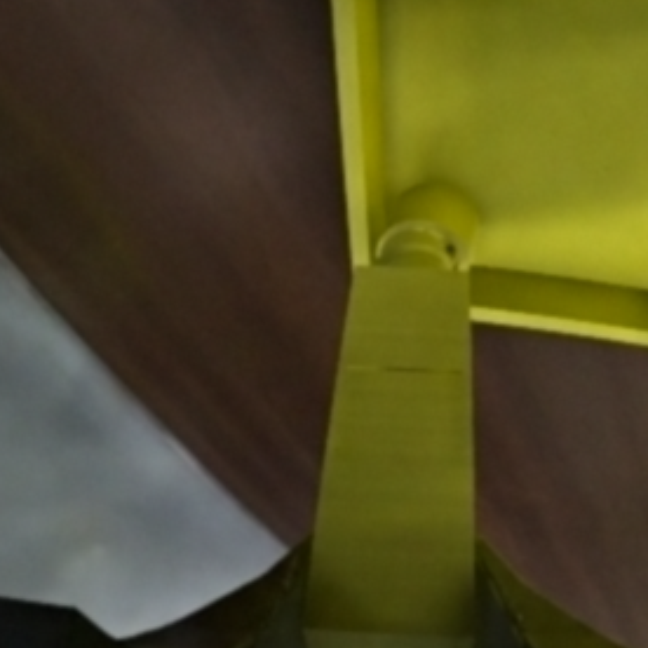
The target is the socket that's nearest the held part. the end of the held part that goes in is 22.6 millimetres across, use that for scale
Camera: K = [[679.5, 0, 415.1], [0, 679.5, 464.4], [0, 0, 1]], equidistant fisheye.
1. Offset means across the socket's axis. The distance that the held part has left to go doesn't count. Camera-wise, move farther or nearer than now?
Farther

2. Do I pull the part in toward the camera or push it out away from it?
Push it out away from the camera, 15.1 mm.

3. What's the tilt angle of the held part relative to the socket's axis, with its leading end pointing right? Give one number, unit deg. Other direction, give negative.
-8

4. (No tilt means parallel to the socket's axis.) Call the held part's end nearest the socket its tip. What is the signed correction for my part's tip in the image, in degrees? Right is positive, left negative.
8°

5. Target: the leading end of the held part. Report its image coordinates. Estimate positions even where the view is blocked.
[413, 255]

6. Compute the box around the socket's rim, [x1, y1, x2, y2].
[386, 228, 459, 287]

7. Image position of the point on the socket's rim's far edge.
[414, 286]

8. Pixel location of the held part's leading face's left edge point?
[379, 249]

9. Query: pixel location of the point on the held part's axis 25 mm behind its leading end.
[409, 309]

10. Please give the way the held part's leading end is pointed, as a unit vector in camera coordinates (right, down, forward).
[0.04, -0.81, 0.58]

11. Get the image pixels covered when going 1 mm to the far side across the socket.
2.3

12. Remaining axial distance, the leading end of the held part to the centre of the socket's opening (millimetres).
19.8 mm

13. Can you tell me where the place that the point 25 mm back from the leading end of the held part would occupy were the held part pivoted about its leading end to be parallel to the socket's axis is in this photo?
[397, 307]

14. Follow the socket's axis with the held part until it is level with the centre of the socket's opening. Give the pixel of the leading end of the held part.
[424, 221]
